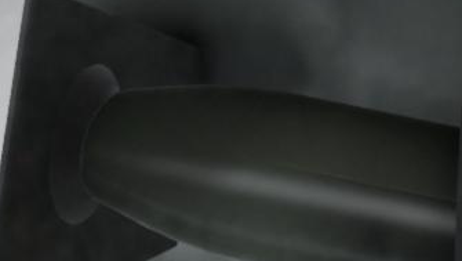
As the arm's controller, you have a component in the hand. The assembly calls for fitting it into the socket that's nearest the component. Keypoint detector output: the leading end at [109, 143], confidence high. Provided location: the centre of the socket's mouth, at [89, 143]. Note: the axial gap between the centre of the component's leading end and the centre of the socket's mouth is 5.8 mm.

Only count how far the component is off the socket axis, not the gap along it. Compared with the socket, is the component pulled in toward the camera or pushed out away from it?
Pulled in
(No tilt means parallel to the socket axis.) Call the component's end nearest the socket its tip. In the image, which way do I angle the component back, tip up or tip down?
Tip down
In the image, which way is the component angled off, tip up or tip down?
Tip up
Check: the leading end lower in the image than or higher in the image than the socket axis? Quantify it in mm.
Higher, 1 mm
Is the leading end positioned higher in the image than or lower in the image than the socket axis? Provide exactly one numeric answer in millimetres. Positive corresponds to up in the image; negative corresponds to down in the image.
1
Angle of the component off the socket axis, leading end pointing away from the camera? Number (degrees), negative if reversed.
5.4
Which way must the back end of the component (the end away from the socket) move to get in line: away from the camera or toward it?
Away from the camera
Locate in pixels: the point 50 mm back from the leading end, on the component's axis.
[328, 188]
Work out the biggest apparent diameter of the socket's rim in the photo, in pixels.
161 px
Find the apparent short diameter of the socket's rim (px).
70 px
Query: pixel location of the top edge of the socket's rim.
[103, 65]
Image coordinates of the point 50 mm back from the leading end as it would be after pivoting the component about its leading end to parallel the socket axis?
[335, 168]
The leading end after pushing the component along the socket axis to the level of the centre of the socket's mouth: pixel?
[81, 140]
